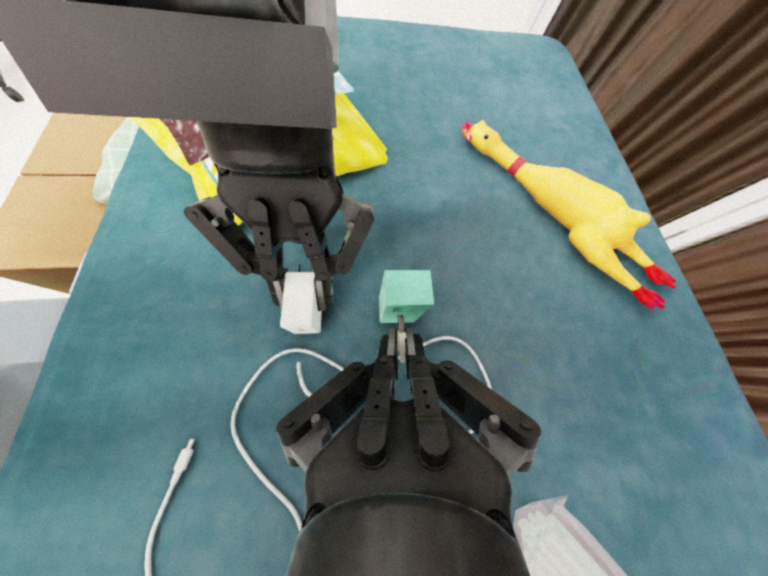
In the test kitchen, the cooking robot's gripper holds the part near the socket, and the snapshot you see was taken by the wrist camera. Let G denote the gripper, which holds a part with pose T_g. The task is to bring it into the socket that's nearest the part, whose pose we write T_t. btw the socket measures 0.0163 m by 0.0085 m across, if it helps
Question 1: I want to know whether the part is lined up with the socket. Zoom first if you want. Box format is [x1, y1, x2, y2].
[360, 280, 460, 380]
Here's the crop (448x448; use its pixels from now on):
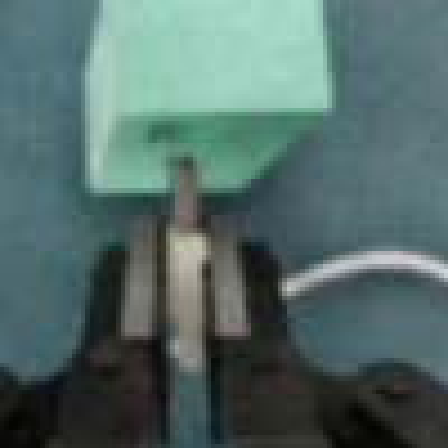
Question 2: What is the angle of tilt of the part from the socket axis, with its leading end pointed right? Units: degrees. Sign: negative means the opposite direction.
1.1
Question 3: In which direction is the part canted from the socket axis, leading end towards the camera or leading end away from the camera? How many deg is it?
20.3° towards
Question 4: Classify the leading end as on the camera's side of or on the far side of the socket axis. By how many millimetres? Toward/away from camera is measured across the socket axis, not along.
Unclear from this view: probably between 15 mm to the camera's side and 0 mm. A closer look or another angle would help.
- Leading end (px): (182, 162)
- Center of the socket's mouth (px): (170, 132)
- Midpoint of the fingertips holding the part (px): (185, 279)
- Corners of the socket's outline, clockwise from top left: (153, 121), (201, 120), (187, 141), (142, 142)
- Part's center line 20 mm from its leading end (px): (186, 273)
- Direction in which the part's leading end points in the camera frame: [-0.04, -1.00, -0.03]
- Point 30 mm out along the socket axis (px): (180, 301)
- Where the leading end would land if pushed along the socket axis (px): (180, 128)
